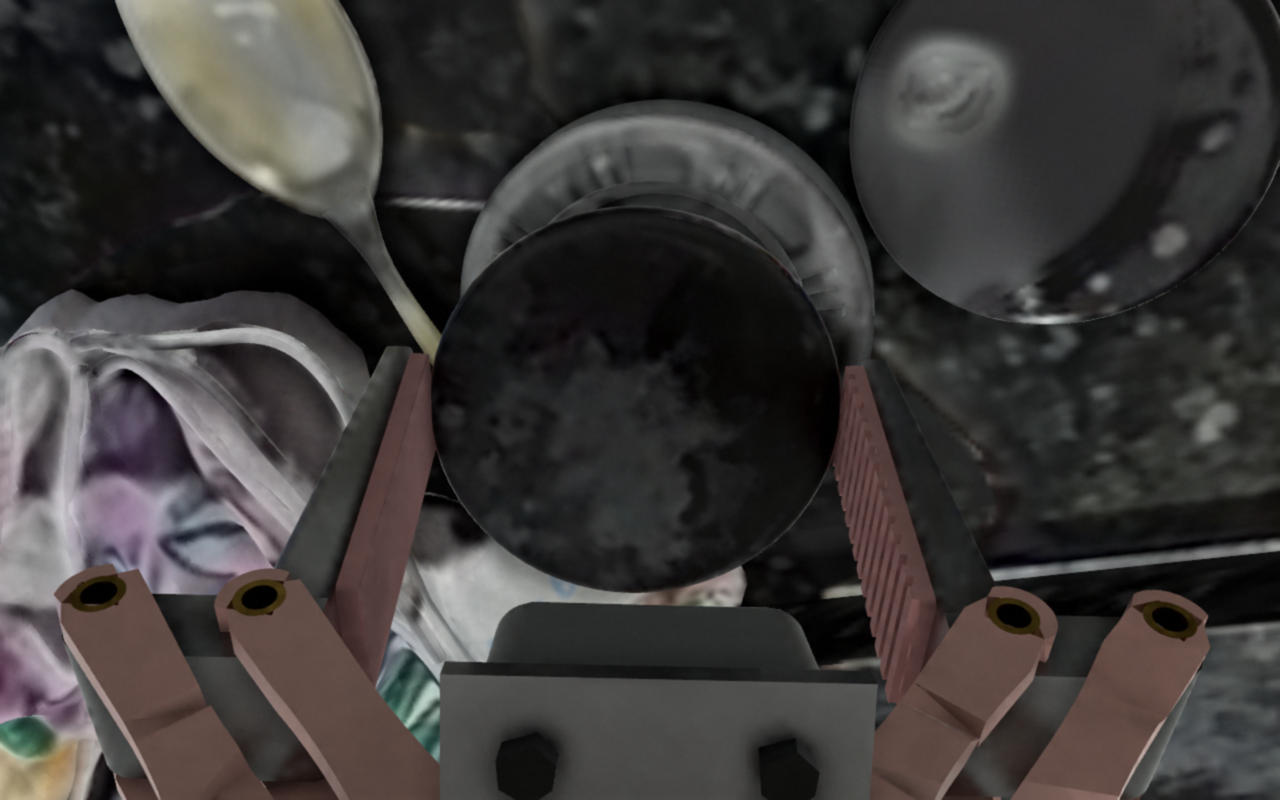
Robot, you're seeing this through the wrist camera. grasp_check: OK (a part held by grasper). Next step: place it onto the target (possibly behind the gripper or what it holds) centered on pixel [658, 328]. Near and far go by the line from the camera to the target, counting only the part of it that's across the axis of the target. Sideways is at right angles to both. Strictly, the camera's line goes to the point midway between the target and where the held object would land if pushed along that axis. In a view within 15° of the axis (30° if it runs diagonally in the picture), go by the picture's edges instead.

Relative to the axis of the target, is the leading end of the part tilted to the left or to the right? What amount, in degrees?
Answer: 8° left
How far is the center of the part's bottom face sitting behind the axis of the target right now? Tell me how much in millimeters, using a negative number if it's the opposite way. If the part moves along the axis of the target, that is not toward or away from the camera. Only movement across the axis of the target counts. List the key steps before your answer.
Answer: Leading end at [635, 406], target at [658, 328]
Gap along the axis ≈ 18.1 mm
Pushed straight on, it lands at [654, 363]
Its miss has a component of 33.4 px away from the viewer
Scale that way ≈ 4.87 px/mm
Offset = 33.4 / 4.87 = 6.9 mm
Final answer: 6.9
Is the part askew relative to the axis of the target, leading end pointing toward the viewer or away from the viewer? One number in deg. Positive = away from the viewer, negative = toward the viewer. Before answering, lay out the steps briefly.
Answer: Leading end at [635, 406]
10 mm back along its center line: [635, 429]
If it were straight, that would be at [623, 434]
The difference has a component of 8.7 px toward the viewer
At about 5.25 px/mm, that's 8.7 / 5.25 = 1.7 mm
Its back end leans asin(1.7 / 10) = 10° that way, so its leading end points away from the viewer
Final answer: 10
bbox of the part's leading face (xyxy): [432, 205, 837, 584]
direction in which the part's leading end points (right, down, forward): [-0.01, -0.36, 0.93]
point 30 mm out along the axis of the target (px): [625, 401]
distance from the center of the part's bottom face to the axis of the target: 7.1 mm
